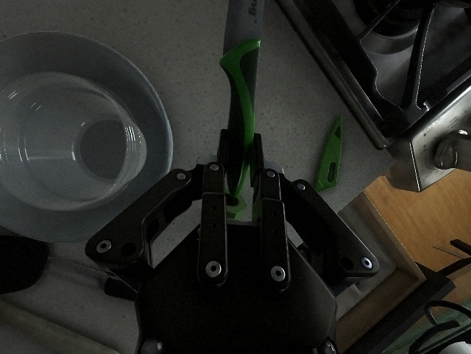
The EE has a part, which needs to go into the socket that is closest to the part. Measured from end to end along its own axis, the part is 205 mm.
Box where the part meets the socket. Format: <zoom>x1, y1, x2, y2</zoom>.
<zoom>180, 130, 280, 230</zoom>
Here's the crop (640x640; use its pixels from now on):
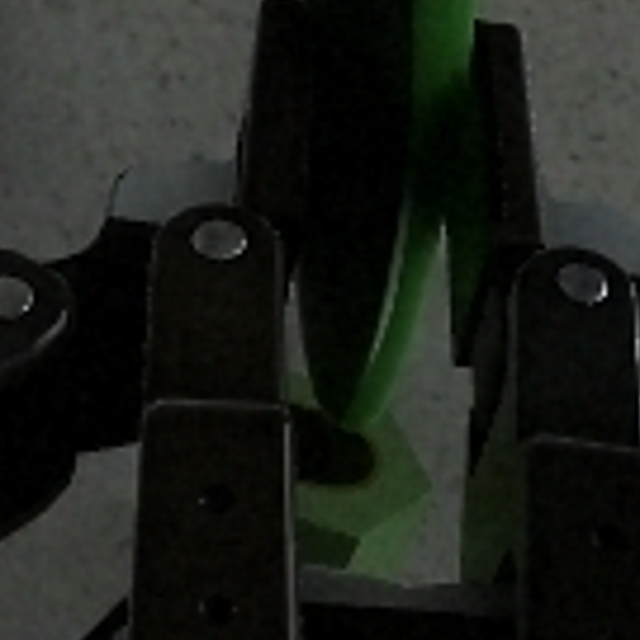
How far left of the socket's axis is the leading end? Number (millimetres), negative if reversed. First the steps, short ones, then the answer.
Leading end at (351, 423), socket at (311, 444)
Gap along the axis ≈ 5.3 mm
Pushed straight in, it lands at (339, 451)
Its miss has a component of 28.3 px right
Scale that way ≈ 6.9 px/mm
Offset = 28.3 / 6.9 = 4.1 mm
So: -4.1
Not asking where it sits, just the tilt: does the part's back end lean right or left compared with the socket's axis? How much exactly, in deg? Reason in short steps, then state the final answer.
Leading end at (351, 423)
50 mm back along its center line: (374, 115)
If it were straight, that would be at (477, 118)
The difference has a component of 96.3 px left
At about 8.18 px/mm, that's 96.3 / 8.18 = 11.8 mm
Its back end leans asin(11.8 / 50) = 14° that way, so its leading end points right
So: 14 degrees left
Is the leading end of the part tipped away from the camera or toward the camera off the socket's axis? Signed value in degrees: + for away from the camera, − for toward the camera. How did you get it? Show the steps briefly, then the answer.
If it were straight, the part would be seen about 55° from end-on
It's seen about 48° from end-on
Its back end leans 55 - 48 = 7° toward the camera, so its leading end points away from the camera
So: 7
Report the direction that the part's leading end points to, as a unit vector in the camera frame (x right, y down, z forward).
[-0.06, 0.80, 0.59]
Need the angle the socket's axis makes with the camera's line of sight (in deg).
54
